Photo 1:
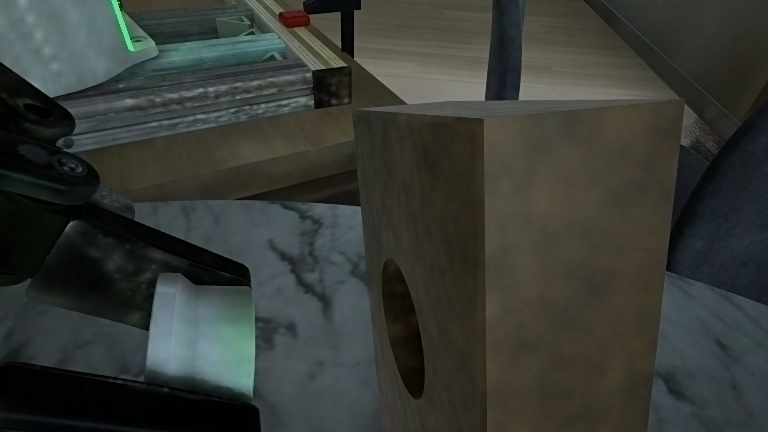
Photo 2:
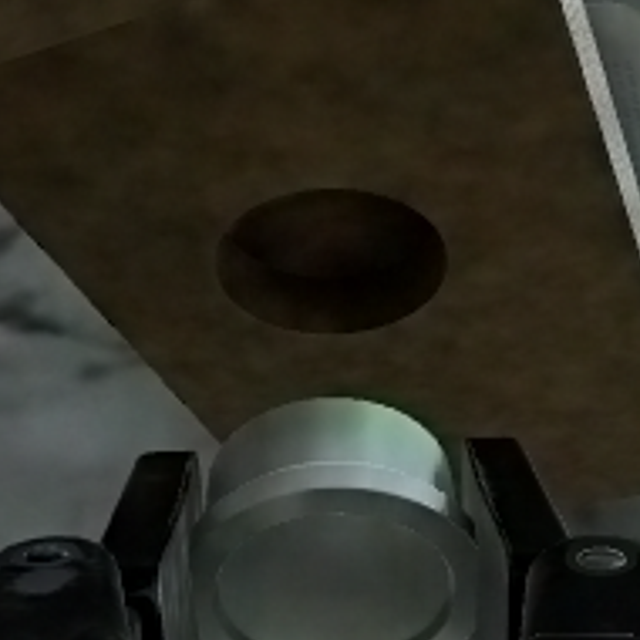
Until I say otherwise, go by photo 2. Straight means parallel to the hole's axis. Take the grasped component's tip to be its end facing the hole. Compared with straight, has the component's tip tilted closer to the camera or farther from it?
Farther from the camera.
